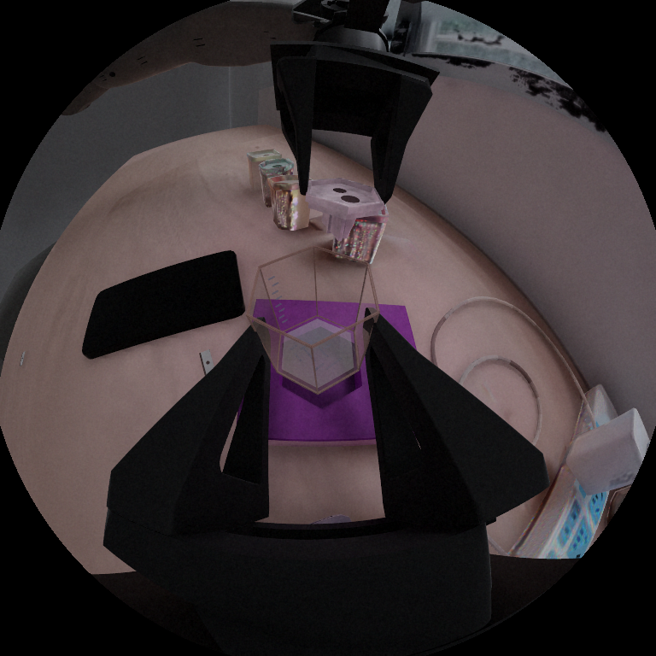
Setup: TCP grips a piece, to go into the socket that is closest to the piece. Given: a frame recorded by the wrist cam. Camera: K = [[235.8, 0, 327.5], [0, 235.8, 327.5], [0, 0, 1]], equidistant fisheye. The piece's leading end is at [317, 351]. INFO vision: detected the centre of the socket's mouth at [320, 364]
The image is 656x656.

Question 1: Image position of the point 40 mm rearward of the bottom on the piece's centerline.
[313, 292]
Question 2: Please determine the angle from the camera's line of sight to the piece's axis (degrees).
30 degrees
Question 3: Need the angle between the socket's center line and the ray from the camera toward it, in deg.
26 degrees
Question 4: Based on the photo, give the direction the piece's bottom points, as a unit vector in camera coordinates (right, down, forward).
[0.00, 0.58, 0.81]
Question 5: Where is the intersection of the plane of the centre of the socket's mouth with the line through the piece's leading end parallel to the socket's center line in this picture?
[316, 357]
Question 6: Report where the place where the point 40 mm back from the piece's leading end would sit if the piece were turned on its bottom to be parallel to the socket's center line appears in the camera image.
[324, 294]
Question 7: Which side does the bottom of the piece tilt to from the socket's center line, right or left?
right
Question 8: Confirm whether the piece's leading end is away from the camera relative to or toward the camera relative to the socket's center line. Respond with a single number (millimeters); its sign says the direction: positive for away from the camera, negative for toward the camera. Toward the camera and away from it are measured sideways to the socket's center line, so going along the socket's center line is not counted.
3
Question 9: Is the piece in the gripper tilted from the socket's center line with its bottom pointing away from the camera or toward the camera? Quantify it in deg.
0 degrees
